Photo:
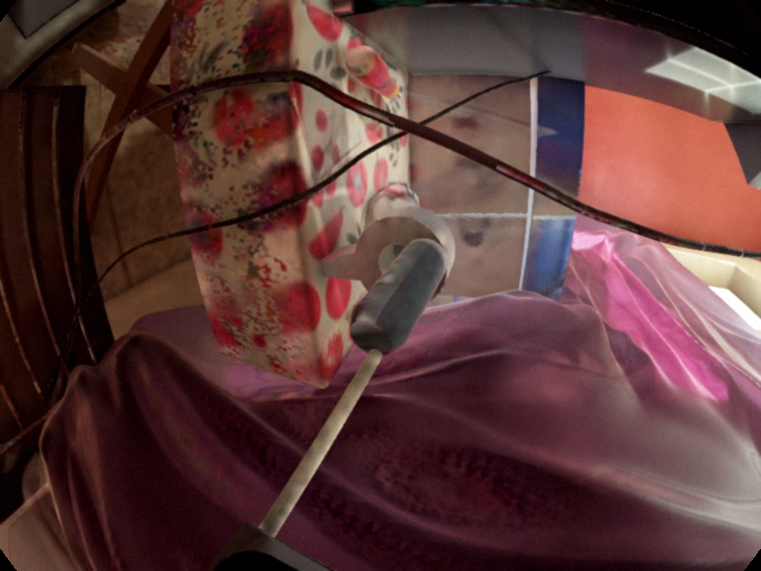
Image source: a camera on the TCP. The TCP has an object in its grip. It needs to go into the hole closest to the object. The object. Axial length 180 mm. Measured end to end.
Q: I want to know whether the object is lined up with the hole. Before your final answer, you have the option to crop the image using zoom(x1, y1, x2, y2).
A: zoom(350, 170, 560, 380)
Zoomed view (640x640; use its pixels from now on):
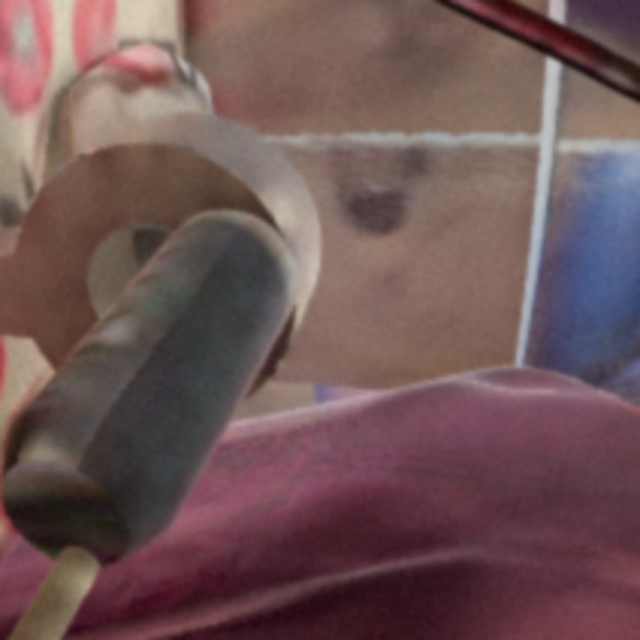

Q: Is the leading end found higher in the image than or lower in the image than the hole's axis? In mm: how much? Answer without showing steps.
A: Higher, 8.7 mm

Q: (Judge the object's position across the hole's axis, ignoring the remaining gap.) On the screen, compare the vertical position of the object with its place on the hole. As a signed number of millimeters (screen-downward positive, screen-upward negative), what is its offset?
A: -8.7 mm

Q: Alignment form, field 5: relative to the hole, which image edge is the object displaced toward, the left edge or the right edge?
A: Right edge

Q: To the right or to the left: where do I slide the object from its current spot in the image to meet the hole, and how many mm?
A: To the left, 16.5 mm

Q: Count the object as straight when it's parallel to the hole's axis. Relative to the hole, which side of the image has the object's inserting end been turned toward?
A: Right

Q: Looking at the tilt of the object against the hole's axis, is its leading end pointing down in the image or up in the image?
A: Up
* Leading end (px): [241, 259]
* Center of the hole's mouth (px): [149, 288]
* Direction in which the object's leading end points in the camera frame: [0.41, -0.54, 0.73]
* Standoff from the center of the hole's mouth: 5.0 mm
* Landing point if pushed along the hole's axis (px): [247, 250]
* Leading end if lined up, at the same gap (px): [141, 298]
